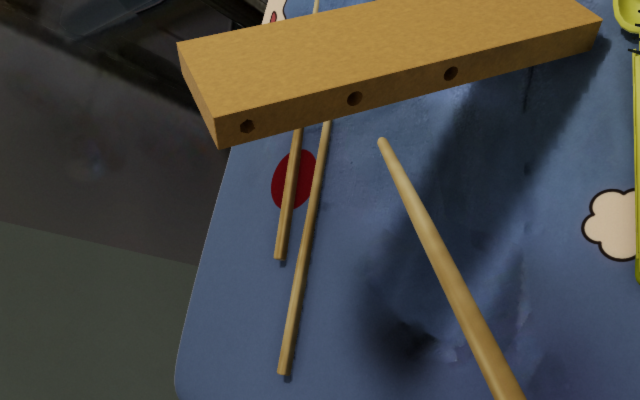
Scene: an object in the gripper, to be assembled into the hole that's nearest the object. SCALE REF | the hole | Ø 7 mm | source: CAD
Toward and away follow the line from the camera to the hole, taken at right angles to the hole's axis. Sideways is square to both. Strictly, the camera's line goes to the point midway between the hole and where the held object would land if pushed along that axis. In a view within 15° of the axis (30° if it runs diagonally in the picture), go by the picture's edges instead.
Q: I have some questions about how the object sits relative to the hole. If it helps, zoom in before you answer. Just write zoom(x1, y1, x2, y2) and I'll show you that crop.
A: zoom(300, 70, 440, 210)
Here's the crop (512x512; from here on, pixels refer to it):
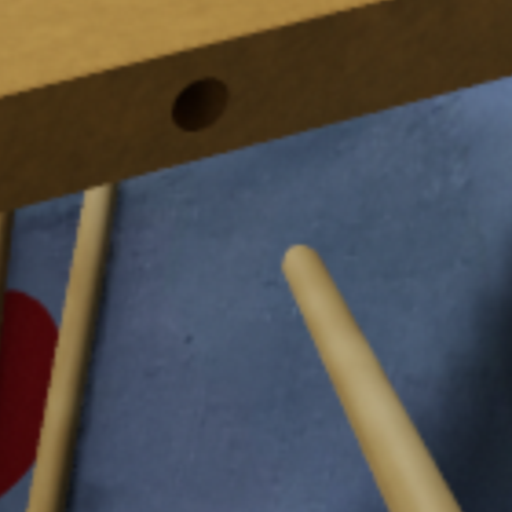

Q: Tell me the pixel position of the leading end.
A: (297, 256)

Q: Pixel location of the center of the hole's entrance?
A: (200, 104)

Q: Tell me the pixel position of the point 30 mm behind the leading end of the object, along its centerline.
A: (383, 428)

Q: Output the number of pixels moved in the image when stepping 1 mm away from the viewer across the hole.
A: 6.4

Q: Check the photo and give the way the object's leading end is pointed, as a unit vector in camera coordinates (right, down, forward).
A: [-0.17, -0.59, 0.79]

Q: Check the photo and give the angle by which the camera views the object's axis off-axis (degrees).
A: 35°

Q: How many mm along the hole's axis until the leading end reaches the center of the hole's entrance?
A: 30.8 mm

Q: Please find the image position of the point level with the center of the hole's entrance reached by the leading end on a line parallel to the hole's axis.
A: (168, 89)

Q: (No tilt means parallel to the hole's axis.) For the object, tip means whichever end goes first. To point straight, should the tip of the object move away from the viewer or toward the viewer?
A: toward

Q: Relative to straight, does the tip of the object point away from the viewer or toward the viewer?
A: away

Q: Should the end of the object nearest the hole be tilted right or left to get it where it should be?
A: left

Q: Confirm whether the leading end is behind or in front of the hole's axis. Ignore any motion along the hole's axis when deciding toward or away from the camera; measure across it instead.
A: in front

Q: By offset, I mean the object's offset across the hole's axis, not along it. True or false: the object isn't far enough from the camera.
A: True

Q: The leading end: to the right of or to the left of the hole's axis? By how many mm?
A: left, 1.7 mm

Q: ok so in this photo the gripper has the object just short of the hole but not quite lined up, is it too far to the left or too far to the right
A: too far to the left
